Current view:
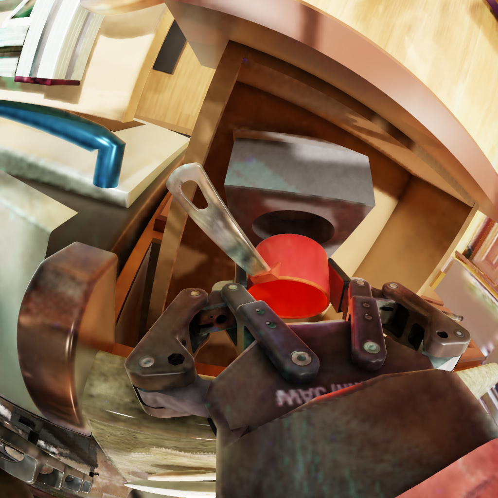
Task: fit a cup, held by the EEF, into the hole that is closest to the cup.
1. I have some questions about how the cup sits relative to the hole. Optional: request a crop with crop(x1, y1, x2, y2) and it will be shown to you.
crop(210, 170, 380, 340)
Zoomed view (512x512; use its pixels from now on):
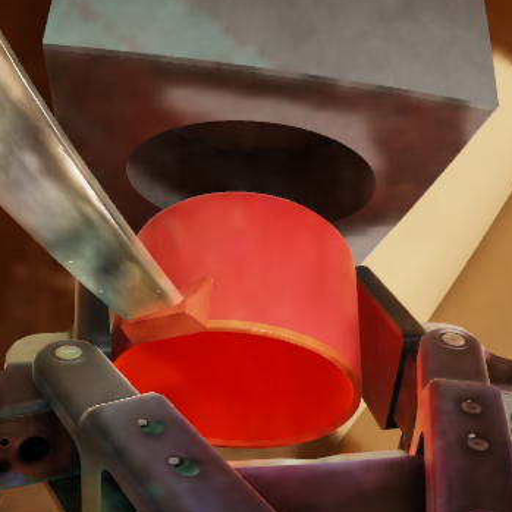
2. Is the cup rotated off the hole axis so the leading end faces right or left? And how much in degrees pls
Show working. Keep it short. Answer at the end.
Leading end at (242, 259)
30 mm back along its center line: (232, 374)
If it were straight, that would be at (230, 389)
The difference has a component of 0.3 px right
At about 4.71 px/mm, that's 0.3 / 4.71 = 0.1 mm
Its rear end leans asin(0.1 / 30) = 0° that way
So: 0°
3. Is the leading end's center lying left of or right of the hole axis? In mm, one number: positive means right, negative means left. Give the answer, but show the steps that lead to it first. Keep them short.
Leading end at (242, 259), hole at (250, 183)
Gap along the axis ≈ 11.3 mm
Pushed straight in, it lands at (246, 213)
Its miss has a component of 2.0 px left
Scale that way ≈ 4.45 px/mm
Offset = 2.0 / 4.45 = 0.4 mm
So: -0.4
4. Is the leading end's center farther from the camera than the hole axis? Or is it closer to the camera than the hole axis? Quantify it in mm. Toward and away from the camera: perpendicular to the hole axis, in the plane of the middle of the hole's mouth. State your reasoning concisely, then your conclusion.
Leading end at (242, 259), hole at (250, 183)
Gap along the axis ≈ 11.3 mm
Pushed straight in, it lands at (246, 213)
Its miss has a component of 30.4 px farther from the camera
Scale that way ≈ 1.82 px/mm
Offset = 30.4 / 1.82 = 16.7 mm
So: 16.7 mm farther
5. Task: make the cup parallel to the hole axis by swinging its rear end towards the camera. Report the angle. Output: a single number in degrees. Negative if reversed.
-18
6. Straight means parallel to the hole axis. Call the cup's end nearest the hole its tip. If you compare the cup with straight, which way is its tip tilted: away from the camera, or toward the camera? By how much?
Away from the camera, 18 degrees
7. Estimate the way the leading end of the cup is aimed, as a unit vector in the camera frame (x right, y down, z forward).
[0.17, -0.77, 0.61]
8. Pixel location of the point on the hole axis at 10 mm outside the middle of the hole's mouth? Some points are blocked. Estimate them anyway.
(247, 227)
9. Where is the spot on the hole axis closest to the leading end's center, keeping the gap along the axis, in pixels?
(247, 232)
